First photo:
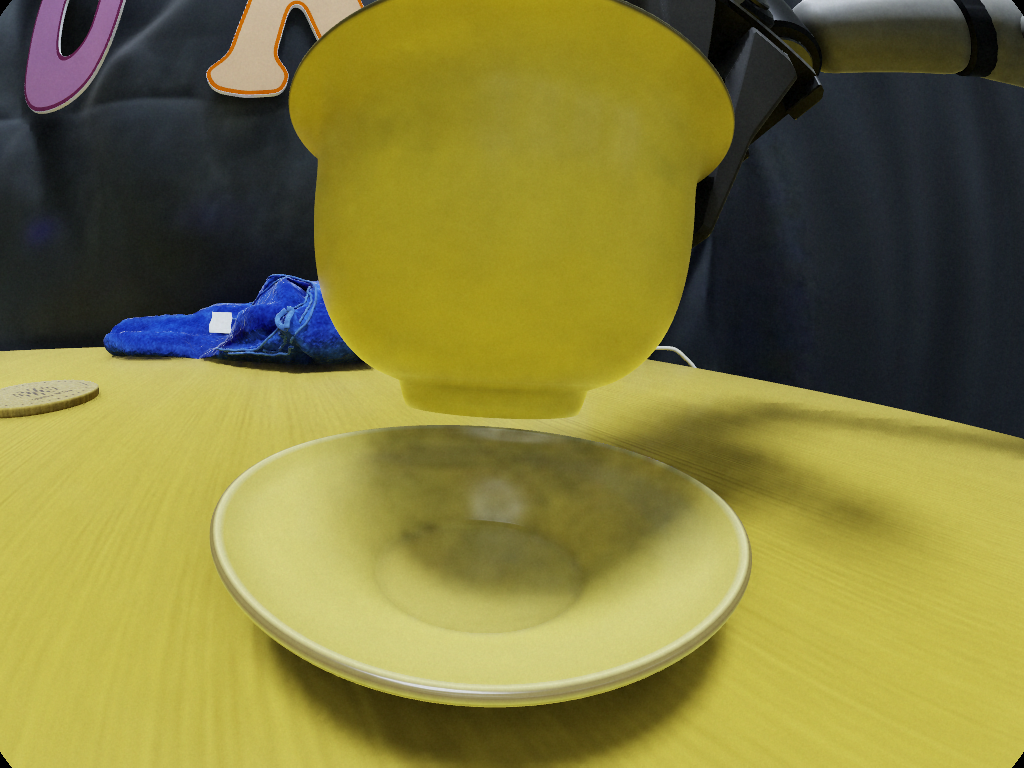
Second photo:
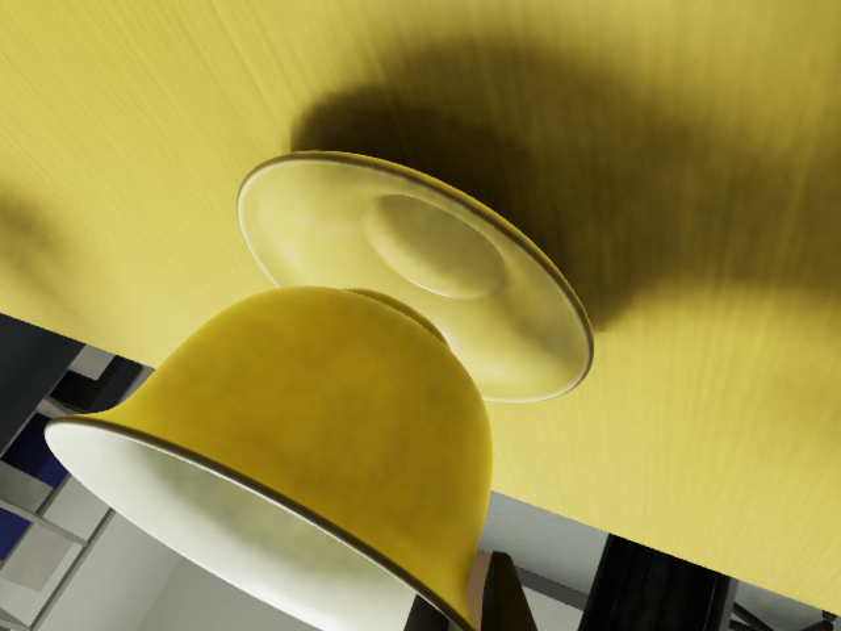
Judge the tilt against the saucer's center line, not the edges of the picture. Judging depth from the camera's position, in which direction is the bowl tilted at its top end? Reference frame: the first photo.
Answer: Away from the camera's position
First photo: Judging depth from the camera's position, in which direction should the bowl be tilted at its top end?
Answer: Toward the camera's position
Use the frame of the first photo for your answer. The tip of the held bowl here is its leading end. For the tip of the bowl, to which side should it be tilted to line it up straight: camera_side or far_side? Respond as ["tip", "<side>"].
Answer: ["tip", "far_side"]
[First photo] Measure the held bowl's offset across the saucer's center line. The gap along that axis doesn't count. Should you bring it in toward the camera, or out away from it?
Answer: In toward the camera
